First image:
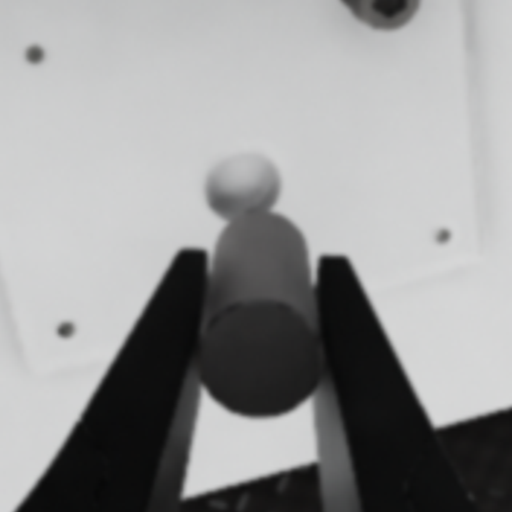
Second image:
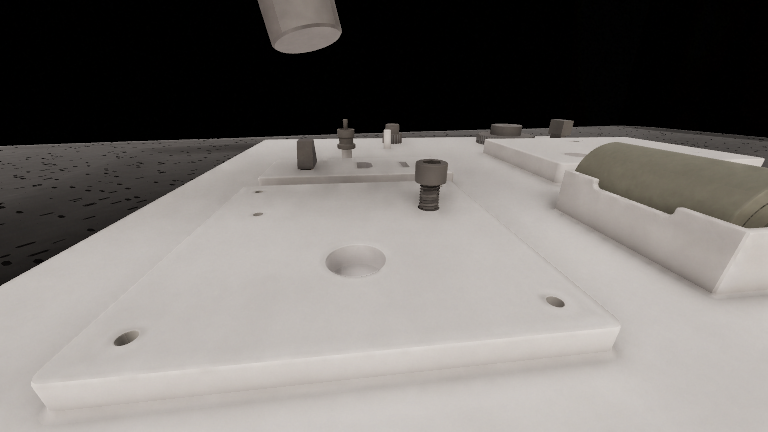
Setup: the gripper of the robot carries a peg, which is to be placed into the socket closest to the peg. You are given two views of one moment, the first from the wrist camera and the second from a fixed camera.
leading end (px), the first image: [261, 256]
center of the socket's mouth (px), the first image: [243, 185]
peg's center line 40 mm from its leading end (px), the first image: [260, 336]
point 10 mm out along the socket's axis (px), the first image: [254, 199]
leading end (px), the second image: [308, 41]
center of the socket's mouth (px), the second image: [355, 258]
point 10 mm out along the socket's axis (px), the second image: [354, 227]
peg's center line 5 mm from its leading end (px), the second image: [301, 16]
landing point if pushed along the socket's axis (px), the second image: [326, 249]
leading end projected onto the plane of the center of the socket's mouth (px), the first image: [200, 168]

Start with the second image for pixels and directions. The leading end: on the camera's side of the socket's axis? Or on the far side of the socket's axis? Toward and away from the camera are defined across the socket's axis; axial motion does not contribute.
far side

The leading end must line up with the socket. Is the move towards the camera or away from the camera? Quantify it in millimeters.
towards, 7 mm

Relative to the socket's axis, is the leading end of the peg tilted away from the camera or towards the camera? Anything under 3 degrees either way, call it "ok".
towards

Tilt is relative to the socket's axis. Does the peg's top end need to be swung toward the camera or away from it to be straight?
The top end needs to be swung toward the camera.

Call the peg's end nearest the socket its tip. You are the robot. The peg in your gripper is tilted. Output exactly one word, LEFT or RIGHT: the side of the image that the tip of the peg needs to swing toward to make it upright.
LEFT

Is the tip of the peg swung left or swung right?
It's swung right.

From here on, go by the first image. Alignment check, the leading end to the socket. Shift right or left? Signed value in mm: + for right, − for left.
10

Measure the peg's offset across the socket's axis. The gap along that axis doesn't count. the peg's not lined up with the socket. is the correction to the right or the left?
to the right
